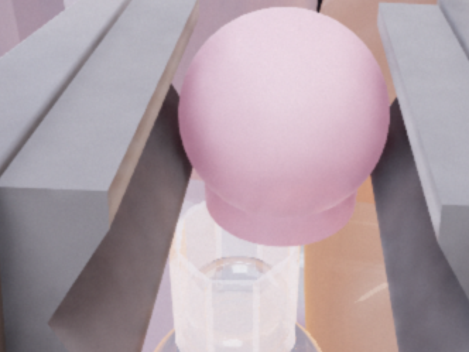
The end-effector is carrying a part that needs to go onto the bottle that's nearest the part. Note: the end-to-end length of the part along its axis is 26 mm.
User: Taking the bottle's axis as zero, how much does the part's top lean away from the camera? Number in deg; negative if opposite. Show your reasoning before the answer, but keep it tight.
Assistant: If it were straight, the part would be seen about 44° from end-on
It's seen about 52° from end-on
Its top leans 52 - 44 = 8° further from the camera, so its bottom points nearer to the camera
So: 8
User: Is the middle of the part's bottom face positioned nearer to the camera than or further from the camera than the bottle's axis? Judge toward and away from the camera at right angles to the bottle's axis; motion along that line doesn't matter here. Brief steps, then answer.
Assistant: Bottom at [280, 198], bottle at [236, 236]
Gap along the axis ≈ 10.7 mm
Pushed straight on, it lands at [278, 253]
Its miss has a component of 16.3 px nearer to the camera
Scale that way ≈ 5.6 px/mm
Offset = 16.3 / 5.6 = 2.9 mm
So: nearer
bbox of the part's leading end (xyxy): [205, 154, 355, 248]
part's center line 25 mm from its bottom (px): [288, 23]
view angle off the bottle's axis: 42 deg
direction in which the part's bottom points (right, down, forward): [-0.06, 0.86, 0.51]
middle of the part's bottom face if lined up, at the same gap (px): [236, 181]
